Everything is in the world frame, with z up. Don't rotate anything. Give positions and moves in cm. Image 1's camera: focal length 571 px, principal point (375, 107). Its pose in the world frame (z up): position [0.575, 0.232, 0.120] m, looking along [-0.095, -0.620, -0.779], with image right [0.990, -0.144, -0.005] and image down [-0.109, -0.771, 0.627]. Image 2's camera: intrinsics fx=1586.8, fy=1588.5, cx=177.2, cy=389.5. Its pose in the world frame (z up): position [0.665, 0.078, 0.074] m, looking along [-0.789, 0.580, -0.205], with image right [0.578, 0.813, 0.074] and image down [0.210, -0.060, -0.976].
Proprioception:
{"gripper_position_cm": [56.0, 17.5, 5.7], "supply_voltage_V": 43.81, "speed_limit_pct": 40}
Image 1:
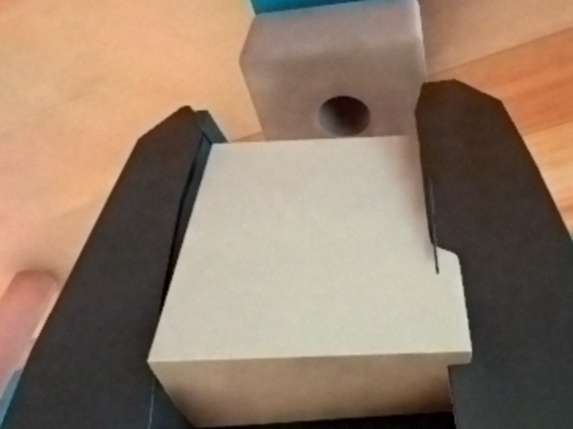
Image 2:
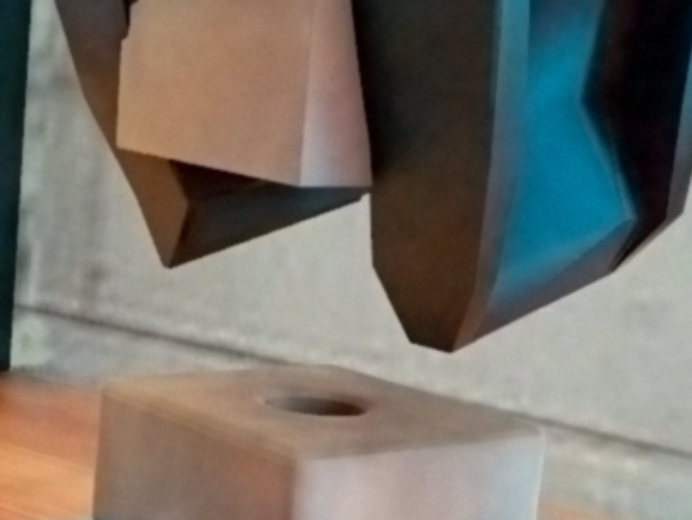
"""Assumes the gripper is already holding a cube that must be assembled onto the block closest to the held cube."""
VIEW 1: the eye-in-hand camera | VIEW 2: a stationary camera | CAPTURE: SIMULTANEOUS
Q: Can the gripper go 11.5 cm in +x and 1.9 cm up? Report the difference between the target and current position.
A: [11.5, 0.0, 1.9]
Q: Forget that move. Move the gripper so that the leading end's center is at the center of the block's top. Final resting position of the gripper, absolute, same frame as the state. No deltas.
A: [56.0, 17.5, 3.6]
